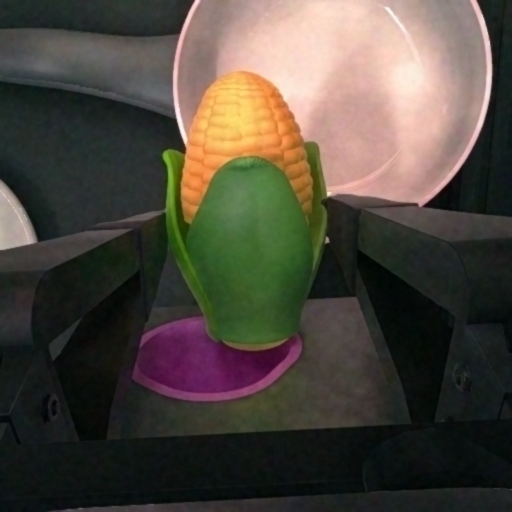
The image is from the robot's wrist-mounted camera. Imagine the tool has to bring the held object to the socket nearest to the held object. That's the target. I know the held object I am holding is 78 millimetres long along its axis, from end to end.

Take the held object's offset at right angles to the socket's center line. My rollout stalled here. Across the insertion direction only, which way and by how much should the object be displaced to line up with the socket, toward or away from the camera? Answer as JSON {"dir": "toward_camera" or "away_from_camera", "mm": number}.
{"dir": "toward_camera", "mm": 6}

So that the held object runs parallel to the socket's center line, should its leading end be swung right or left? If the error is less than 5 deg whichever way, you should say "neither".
neither
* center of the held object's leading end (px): (255, 333)
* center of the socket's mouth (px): (214, 349)
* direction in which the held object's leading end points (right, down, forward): [0.05, 0.94, 0.33]
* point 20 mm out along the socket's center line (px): (209, 287)
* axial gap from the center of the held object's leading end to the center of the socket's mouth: 1 mm
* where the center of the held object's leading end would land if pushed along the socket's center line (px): (255, 336)
